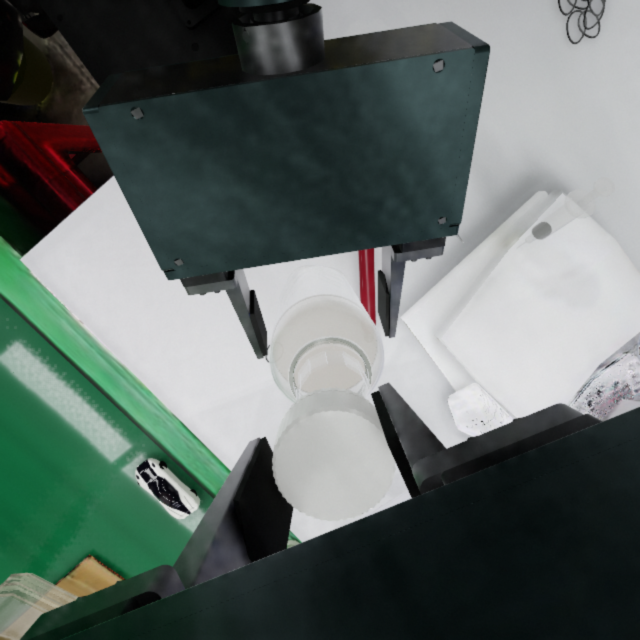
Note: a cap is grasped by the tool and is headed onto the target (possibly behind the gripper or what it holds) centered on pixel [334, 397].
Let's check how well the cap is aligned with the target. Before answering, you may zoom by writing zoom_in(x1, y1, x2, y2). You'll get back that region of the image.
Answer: zoom_in(250, 320, 470, 540)
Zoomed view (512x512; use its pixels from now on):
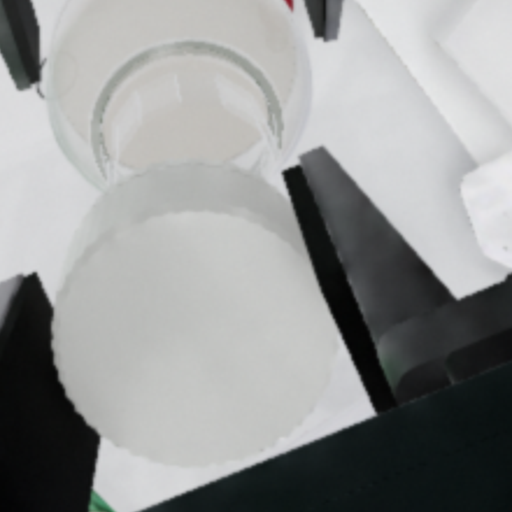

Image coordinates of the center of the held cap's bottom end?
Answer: (191,278)

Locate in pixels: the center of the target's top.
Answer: (195,180)

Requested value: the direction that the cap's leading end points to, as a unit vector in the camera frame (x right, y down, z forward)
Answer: [0.00, -0.16, 0.99]

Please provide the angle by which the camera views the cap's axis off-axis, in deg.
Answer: 25.7 deg

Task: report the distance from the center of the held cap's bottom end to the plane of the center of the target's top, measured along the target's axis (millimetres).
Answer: 34.0 mm

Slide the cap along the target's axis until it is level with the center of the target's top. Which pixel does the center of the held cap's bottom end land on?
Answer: (177,175)

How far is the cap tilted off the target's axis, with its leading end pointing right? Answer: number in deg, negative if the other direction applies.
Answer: 1.8

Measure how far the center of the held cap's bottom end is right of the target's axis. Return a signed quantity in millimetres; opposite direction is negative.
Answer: -3.3

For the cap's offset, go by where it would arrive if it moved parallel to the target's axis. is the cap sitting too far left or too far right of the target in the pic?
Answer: too far left

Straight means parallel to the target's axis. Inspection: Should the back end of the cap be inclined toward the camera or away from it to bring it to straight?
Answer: The back end should be inclined 7.0° away from the camera.

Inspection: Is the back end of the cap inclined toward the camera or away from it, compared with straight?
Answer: The back end is inclined 7.0° toward the camera.
